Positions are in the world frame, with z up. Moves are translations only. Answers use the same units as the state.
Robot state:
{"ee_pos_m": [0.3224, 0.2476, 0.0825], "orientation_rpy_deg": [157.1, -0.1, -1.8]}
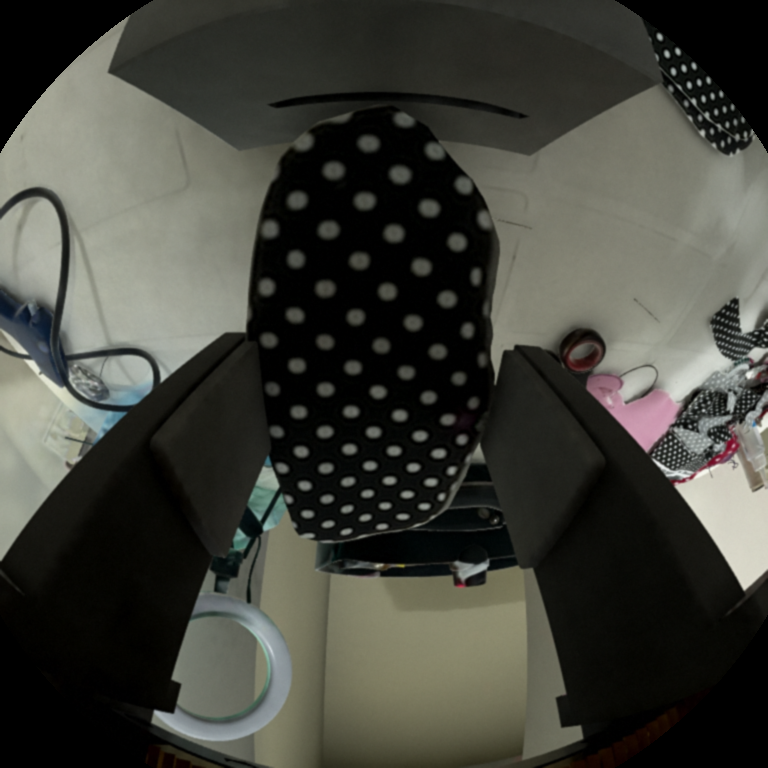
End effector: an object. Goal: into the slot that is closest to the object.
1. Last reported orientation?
[157.1, -0.1, -1.8]

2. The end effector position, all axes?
[0.3224, 0.2476, 0.0825]
